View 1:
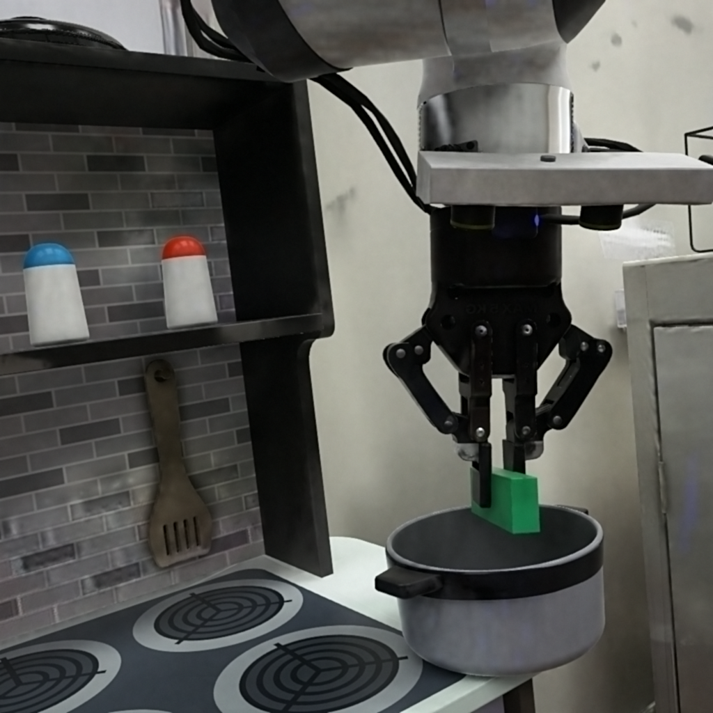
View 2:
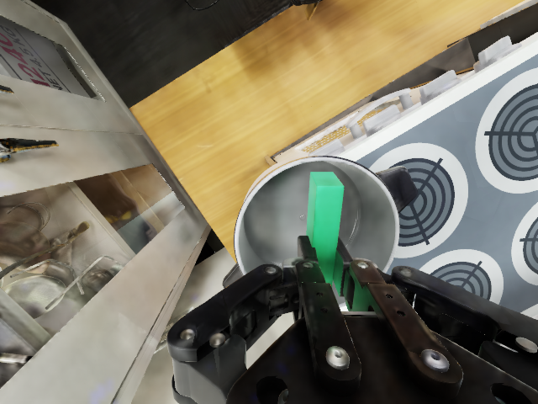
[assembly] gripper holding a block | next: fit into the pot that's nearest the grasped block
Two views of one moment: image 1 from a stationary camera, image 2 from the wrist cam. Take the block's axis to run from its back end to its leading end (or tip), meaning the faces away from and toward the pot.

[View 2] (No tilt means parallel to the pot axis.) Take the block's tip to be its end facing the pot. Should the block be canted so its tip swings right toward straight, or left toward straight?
Left
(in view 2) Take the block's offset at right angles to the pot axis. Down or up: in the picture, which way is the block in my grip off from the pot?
up
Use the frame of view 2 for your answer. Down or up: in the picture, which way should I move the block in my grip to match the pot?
down
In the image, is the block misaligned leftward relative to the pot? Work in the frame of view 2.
Yes
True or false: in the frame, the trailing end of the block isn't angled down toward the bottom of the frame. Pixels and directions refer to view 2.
False
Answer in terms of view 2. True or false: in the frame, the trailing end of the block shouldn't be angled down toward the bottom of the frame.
True
